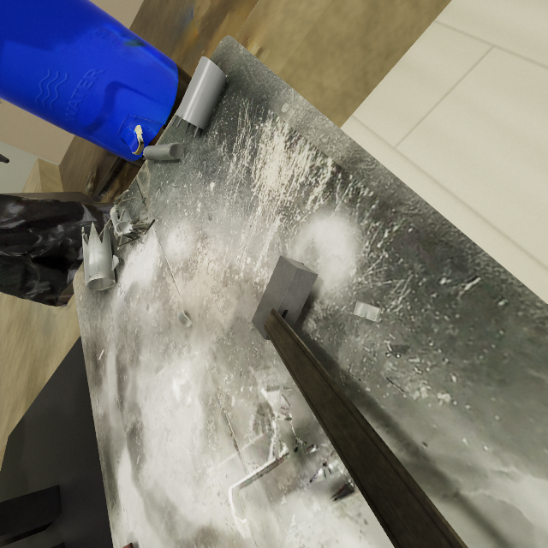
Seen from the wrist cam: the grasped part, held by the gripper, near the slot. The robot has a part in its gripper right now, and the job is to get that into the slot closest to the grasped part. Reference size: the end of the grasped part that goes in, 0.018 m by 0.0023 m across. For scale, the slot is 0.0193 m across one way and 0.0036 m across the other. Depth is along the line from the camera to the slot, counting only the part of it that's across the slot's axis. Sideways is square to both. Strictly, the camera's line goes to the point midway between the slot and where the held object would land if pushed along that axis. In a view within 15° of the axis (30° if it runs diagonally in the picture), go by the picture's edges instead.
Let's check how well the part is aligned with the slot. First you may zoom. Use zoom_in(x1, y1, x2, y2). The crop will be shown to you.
zoom_in(220, 270, 320, 370)
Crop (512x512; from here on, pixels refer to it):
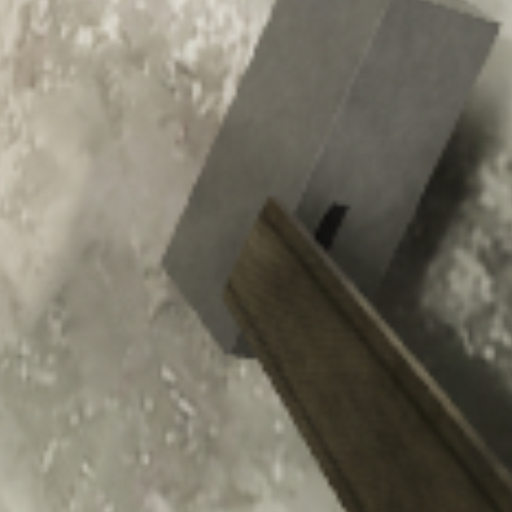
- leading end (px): (249, 248)
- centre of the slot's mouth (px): (313, 259)
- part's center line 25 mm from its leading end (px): (316, 345)
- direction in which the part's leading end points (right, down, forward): [-0.36, -0.39, 0.85]
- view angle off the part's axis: 38°
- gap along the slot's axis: 2.4 mm
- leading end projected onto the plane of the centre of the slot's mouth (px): (243, 240)
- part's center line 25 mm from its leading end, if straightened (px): (325, 339)
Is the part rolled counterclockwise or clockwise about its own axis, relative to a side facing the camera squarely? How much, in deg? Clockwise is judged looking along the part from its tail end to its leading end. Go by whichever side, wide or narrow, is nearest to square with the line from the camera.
35° counterclockwise
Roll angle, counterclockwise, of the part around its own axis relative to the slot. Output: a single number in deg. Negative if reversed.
0
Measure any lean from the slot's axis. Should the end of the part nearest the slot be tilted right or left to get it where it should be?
left
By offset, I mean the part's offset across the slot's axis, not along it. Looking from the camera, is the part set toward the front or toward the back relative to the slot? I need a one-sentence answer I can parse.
It is set toward the front.
